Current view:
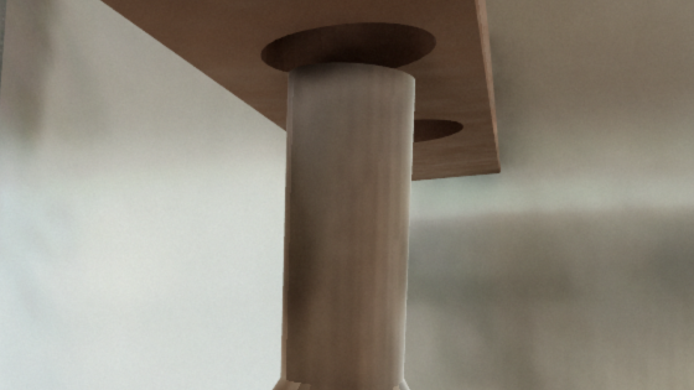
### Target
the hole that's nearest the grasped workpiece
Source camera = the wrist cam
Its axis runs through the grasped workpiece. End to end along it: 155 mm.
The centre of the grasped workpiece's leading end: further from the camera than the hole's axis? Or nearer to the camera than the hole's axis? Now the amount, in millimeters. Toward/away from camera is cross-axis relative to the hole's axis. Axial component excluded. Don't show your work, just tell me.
further, 1.8 mm
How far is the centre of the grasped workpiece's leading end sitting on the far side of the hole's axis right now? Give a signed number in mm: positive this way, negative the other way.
1.8
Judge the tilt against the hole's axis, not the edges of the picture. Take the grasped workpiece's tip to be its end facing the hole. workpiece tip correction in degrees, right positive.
-7
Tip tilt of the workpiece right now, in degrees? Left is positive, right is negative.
-7°
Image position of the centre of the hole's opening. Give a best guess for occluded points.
(348, 51)
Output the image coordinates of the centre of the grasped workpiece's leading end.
(351, 75)
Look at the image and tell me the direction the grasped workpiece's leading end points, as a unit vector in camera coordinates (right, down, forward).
[0.07, -0.99, 0.13]
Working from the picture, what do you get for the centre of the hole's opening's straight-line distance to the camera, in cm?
10.9 cm
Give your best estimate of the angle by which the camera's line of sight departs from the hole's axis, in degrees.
73°
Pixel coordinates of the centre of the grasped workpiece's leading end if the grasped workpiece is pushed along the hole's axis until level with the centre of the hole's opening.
(350, 55)
